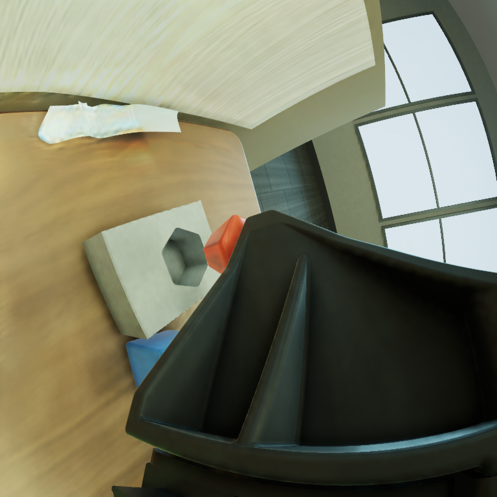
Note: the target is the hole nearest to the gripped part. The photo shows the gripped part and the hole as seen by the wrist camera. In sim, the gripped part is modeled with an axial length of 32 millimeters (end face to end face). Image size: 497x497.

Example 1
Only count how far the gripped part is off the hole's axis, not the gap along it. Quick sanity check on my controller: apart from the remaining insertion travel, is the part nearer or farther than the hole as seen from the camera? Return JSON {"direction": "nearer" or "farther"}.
{"direction": "nearer"}
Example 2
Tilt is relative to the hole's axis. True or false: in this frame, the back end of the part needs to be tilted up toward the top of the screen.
True
